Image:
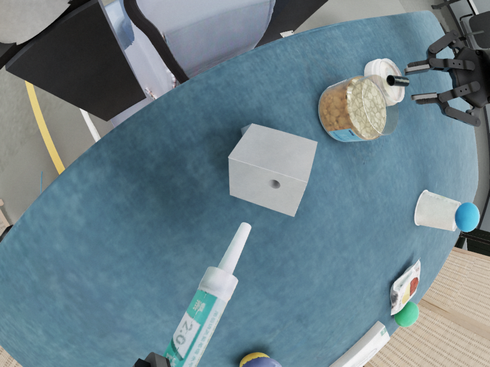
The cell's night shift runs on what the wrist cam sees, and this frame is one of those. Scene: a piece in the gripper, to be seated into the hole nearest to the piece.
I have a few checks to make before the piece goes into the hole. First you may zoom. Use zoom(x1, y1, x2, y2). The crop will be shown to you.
zoom(180, 130, 330, 280)
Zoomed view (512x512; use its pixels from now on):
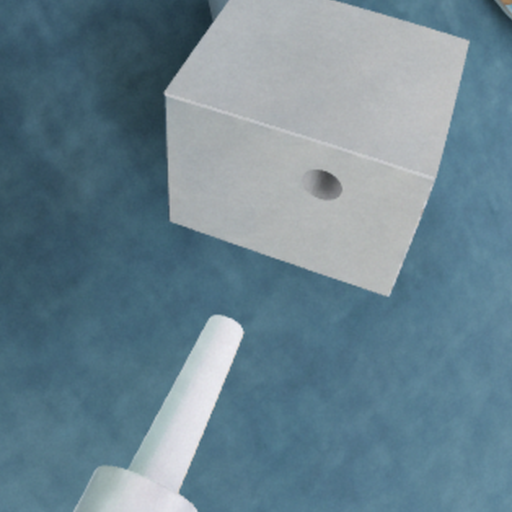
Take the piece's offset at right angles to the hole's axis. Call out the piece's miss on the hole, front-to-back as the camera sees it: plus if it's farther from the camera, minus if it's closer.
-4.1 mm
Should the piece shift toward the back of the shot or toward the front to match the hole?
Toward the back
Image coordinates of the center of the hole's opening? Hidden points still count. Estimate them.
[321, 185]
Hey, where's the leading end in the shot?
[226, 326]
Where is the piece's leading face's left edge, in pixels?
[208, 318]
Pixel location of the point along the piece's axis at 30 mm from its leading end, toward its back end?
[147, 492]
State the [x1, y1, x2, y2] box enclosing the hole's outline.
[301, 169, 342, 200]
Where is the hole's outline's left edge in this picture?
[302, 176]
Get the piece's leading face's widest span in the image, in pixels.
38 px
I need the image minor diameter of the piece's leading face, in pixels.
18 px
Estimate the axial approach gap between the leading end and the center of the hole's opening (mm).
38.7 mm
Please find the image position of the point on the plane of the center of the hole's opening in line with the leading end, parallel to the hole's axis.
[302, 161]
